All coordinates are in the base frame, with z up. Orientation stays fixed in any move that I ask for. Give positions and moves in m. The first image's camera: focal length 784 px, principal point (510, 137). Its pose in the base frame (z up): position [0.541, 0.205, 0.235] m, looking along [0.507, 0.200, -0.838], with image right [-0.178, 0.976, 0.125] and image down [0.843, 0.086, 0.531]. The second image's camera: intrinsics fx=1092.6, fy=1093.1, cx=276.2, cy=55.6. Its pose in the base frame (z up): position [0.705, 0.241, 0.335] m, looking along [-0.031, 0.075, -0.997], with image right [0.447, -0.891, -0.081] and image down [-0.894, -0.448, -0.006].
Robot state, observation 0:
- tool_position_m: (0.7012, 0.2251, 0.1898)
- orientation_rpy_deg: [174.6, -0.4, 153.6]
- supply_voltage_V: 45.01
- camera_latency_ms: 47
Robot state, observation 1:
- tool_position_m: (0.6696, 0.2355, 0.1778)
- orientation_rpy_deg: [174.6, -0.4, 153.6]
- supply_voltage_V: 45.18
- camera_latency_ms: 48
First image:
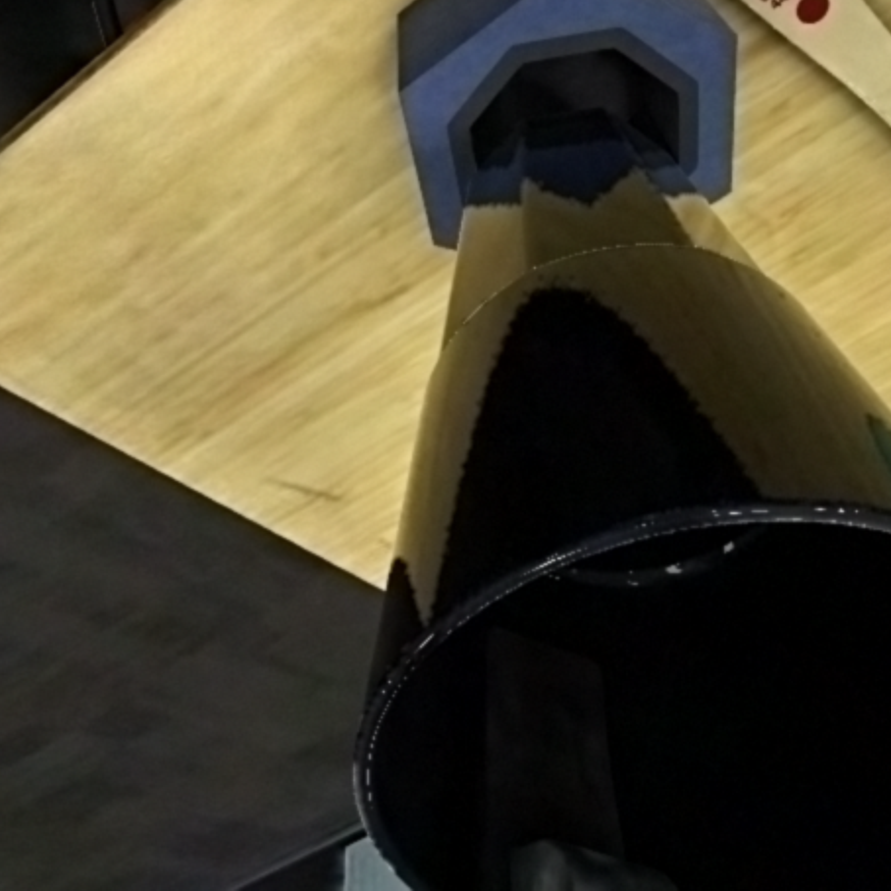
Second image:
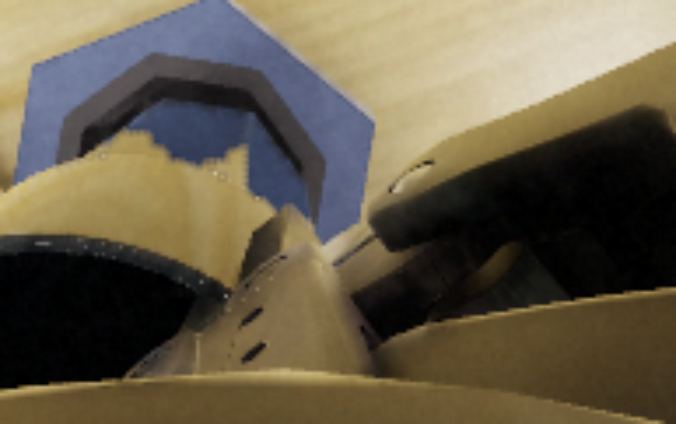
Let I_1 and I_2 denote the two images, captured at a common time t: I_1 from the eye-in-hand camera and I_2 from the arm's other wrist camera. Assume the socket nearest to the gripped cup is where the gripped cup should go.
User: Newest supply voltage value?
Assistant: 45.18 V
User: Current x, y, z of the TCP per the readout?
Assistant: (0.6696, 0.2355, 0.1778)
